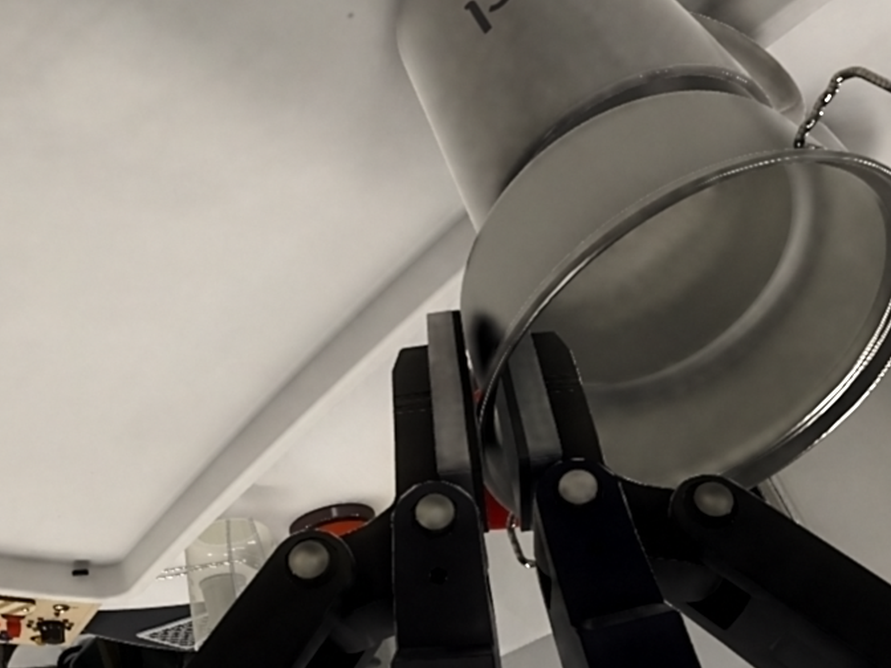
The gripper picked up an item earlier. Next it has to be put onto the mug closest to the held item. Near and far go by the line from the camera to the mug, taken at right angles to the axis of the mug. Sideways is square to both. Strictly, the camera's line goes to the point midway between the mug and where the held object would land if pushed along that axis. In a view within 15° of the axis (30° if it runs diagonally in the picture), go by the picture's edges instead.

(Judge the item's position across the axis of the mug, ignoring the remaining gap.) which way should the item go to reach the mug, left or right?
right
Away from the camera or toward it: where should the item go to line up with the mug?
Away from it
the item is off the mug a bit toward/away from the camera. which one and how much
toward, 5.2 mm
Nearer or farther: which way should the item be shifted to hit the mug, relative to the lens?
Farther
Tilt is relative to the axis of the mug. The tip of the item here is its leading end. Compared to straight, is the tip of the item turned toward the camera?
No
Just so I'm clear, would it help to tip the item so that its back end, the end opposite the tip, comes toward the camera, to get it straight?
No
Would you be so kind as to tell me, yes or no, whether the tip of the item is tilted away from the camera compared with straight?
Yes
